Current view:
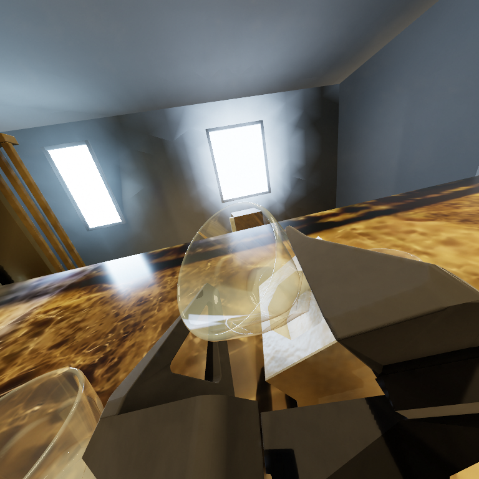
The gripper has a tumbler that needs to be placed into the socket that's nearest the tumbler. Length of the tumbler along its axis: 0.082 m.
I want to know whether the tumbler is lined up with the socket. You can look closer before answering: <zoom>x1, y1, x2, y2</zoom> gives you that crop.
<zoom>180, 190, 360, 370</zoom>
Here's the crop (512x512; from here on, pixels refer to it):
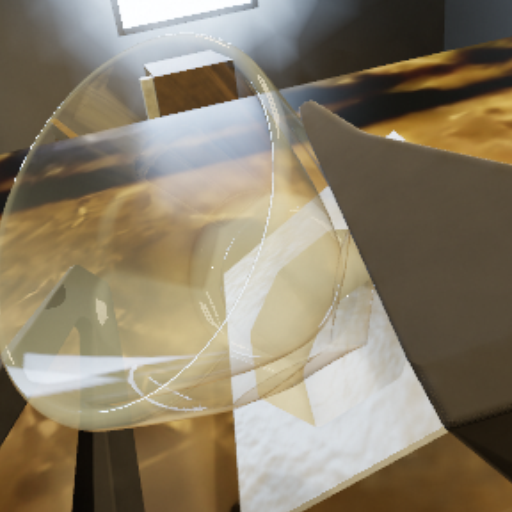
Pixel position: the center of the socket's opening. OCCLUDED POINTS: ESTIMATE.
(324, 310)
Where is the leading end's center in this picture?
(282, 276)
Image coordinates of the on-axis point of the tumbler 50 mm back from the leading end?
(195, 236)
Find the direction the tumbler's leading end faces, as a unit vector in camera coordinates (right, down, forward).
[0.62, 0.41, 0.67]
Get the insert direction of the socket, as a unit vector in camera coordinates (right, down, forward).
[0.75, 0.63, 0.19]
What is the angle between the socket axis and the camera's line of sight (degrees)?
51°
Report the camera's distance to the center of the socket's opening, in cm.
16.6 cm
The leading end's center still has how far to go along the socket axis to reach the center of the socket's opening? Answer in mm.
20.7 mm
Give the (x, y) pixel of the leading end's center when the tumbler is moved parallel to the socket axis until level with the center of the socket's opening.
(325, 311)
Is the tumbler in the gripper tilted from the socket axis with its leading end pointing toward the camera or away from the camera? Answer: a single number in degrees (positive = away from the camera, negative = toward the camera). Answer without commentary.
31
